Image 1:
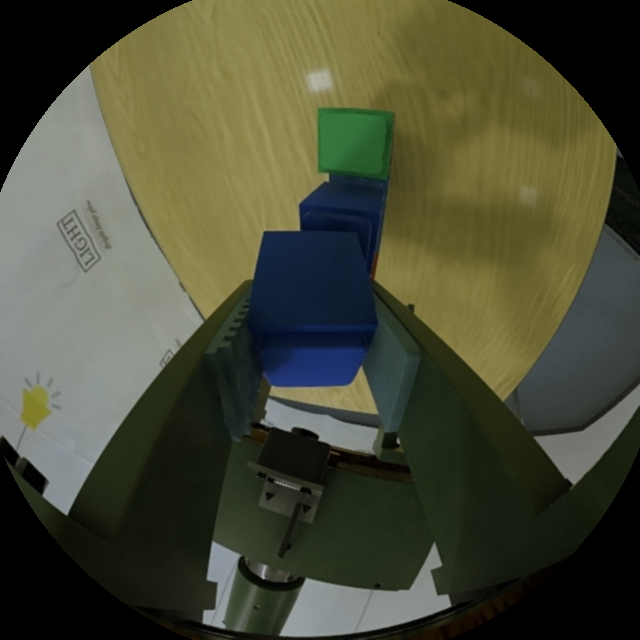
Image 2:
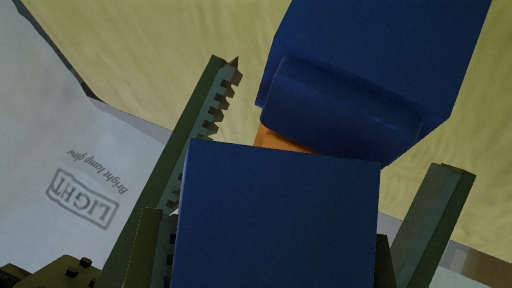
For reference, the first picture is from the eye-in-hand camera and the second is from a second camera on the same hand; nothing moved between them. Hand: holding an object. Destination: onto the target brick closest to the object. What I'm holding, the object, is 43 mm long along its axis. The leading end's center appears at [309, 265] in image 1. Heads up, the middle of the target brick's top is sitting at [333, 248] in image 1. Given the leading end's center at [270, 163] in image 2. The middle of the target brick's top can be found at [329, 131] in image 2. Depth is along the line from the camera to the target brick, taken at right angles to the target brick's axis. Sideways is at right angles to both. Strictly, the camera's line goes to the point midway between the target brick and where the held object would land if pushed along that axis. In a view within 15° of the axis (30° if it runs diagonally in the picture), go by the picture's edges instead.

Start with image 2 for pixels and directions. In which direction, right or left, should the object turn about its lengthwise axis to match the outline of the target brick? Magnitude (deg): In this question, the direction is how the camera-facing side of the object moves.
left, 4°
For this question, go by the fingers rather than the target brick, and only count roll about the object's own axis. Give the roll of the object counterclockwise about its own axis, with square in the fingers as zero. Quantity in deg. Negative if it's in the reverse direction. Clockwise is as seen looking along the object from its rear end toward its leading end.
-1
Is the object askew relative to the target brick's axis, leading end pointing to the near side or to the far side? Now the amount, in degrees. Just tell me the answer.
near side, 8°
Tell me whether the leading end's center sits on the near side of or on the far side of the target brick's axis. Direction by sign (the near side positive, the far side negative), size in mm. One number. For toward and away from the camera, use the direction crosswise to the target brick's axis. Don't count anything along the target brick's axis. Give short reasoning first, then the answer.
Image 2: leading end at [270, 163], target brick at [329, 131]
Image 1: leading end at [309, 265], target brick at [333, 248]
Let g be the gap along the axis, d the offset away from image 2's camera, and s the offset to the right in image 2
s ≈ -7.6 mm
In image 2 it looks 9.8 mm out along the axis: 0.93 g + 0.37 d + 0.01 s = 9.8
In image 1 it looks 9.9 mm out along the axis: 0.54 g + 0.78 d - 0.32 s = 9.9
Solving: g = 9.4 mm, d = 3.1 mm
=> -3.1
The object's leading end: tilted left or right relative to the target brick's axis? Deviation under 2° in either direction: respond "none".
left
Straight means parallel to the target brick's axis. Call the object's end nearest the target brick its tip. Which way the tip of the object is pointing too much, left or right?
It points too much to the left.
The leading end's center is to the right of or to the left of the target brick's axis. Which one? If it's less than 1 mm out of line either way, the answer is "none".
left
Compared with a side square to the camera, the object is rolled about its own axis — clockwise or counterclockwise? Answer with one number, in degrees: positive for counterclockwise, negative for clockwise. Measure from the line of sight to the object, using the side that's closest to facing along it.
-9
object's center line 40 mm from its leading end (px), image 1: [311, 360]
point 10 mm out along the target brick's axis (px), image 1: [327, 261]
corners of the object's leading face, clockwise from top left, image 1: [263, 230], [356, 232], [344, 293], [271, 292]
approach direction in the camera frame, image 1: [0.28, -0.71, 0.64]
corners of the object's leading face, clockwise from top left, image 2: [189, 137], [382, 162], [329, 182], [183, 164]
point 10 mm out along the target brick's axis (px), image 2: [308, 178]
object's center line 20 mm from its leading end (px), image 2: [260, 270]
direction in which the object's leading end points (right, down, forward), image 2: [0.10, -0.98, 0.18]
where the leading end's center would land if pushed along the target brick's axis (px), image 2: [290, 120]
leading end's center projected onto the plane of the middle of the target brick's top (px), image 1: [316, 252]
